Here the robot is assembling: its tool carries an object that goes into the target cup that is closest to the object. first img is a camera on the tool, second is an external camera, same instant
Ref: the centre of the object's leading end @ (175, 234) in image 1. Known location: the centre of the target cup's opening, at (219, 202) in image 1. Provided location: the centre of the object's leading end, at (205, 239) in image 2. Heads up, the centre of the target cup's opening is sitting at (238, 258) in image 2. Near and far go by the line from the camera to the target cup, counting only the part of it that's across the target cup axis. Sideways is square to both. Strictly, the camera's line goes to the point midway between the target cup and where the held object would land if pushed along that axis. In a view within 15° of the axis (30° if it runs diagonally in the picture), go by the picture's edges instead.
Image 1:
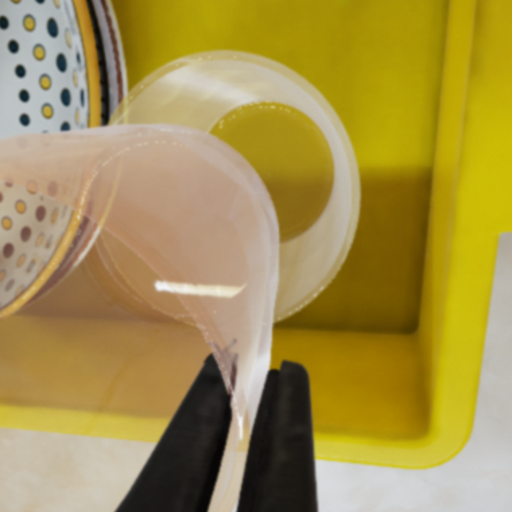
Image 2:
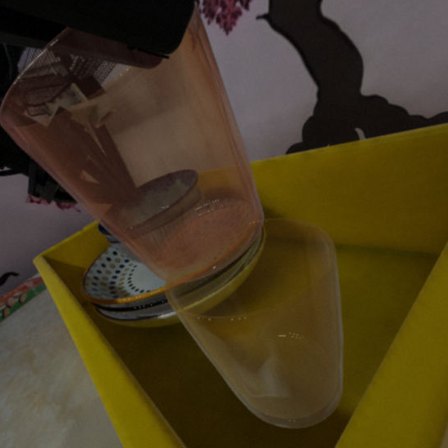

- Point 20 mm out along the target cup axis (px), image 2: (225, 225)
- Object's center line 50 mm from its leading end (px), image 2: (152, 156)
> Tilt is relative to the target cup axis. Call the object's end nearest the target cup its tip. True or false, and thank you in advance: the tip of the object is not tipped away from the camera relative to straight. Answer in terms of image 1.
True
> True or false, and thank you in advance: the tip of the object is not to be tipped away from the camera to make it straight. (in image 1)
False
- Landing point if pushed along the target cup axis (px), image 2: (215, 263)
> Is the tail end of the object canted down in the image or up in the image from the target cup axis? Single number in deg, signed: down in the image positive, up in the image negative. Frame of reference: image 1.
+6.5
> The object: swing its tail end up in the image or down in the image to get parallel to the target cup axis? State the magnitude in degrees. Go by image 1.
Up, 6.5 degrees
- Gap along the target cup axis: 14.9 mm
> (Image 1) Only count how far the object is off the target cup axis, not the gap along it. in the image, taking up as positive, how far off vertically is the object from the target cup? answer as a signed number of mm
-1.3 mm
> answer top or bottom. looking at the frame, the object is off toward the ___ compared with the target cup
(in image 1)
bottom
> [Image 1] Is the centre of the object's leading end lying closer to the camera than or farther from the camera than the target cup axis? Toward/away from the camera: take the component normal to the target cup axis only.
Farther
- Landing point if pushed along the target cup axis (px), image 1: (189, 225)
